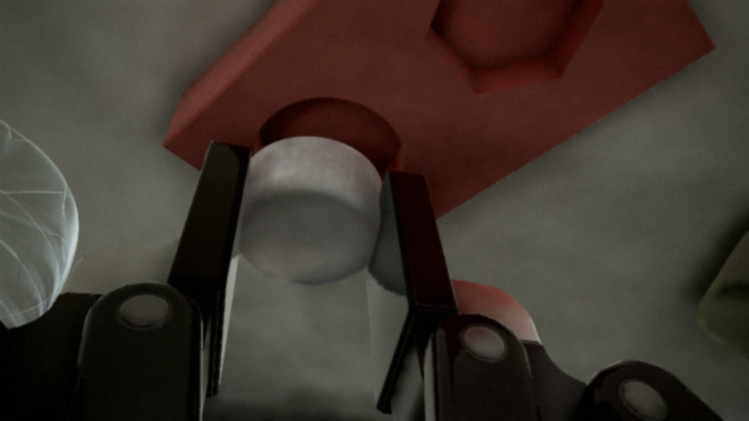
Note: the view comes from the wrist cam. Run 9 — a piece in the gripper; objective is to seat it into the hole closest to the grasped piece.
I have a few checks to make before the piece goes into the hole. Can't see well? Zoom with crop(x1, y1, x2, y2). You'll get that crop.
crop(100, 20, 440, 360)
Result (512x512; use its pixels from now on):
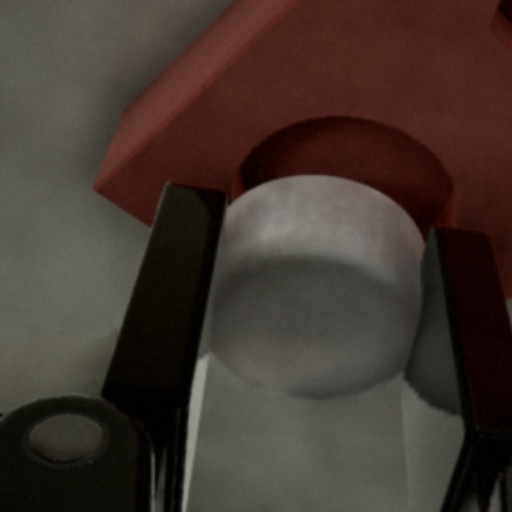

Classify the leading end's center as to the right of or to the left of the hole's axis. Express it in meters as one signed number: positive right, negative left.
-0.003

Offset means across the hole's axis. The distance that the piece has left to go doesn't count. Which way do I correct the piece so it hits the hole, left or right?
right

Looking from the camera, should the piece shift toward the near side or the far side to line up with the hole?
Near side

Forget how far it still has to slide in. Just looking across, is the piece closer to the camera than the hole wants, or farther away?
farther away

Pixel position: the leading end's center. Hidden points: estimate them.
(319, 260)

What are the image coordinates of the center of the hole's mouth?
(344, 210)

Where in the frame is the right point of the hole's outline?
(455, 222)

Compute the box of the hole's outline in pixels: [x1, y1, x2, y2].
[231, 116, 456, 290]

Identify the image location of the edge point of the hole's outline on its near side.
(354, 116)

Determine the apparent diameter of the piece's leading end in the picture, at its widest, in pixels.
215 px

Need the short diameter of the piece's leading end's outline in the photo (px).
156 px

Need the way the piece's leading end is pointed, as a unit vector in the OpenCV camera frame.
[0.01, -0.70, 0.72]

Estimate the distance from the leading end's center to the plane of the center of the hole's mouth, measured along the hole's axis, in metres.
0.005 m

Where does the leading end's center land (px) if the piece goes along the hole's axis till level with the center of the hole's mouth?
(322, 233)

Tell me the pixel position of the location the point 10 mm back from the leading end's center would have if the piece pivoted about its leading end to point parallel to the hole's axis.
(313, 316)
